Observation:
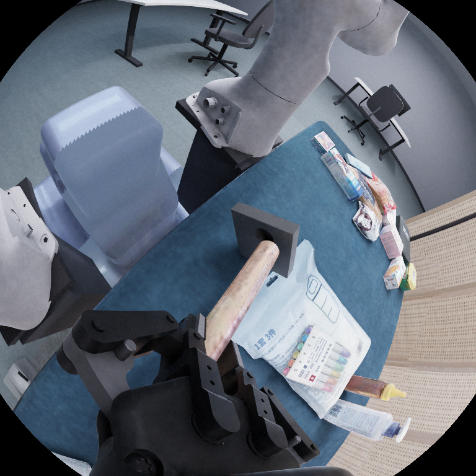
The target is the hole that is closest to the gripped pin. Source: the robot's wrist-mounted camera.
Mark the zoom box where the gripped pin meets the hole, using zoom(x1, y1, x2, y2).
zoom(210, 200, 340, 330)
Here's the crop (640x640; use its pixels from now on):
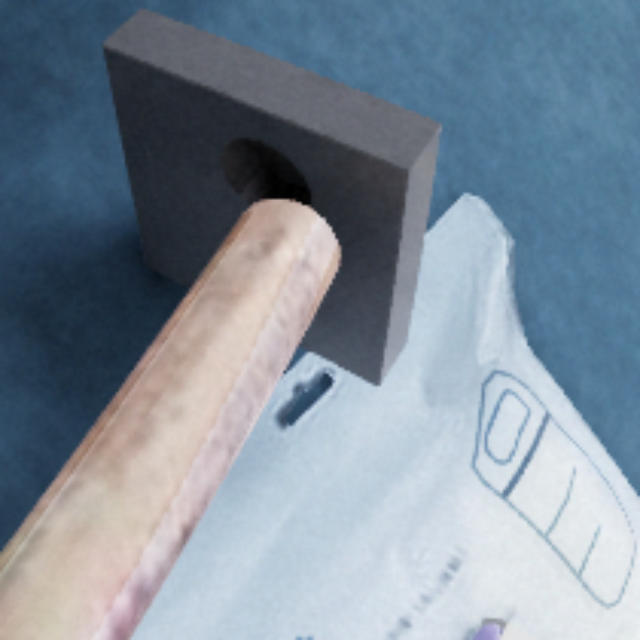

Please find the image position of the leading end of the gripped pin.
(290, 240)

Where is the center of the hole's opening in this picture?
(265, 181)

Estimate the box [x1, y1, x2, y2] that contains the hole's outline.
[220, 138, 311, 221]

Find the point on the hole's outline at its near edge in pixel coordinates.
(284, 155)

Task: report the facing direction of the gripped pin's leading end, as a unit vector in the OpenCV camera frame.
[0.46, -0.53, 0.71]

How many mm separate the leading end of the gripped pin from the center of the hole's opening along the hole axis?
16.9 mm

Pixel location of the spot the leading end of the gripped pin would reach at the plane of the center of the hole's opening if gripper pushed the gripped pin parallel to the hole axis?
(327, 192)

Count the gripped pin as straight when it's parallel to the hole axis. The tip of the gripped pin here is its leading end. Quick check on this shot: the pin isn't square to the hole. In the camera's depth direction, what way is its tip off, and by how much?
Away from the camera, 16°

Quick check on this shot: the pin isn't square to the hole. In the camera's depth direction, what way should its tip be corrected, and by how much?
Toward the camera, 16°

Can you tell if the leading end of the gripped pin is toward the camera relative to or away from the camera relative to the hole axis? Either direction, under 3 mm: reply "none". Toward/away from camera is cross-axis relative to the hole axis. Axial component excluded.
toward

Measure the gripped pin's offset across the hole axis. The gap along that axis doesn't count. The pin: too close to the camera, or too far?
Too close

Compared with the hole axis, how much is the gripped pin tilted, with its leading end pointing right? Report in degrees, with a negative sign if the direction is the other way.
-4

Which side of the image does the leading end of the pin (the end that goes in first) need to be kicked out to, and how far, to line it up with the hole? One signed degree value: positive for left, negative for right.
-4°
